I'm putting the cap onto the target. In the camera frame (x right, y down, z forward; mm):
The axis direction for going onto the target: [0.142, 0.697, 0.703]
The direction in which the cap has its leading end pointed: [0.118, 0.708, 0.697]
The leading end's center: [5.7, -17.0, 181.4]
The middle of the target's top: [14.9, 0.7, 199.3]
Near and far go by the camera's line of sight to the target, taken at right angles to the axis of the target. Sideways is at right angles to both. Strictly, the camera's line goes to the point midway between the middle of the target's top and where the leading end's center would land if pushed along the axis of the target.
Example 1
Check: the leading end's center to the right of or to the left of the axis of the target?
left
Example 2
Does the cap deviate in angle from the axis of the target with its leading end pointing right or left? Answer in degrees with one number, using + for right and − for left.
-1
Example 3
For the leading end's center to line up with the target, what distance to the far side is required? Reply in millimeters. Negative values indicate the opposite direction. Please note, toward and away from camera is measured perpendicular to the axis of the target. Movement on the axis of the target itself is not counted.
-0.3
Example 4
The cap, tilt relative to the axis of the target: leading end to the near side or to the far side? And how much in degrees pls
1° to the near side
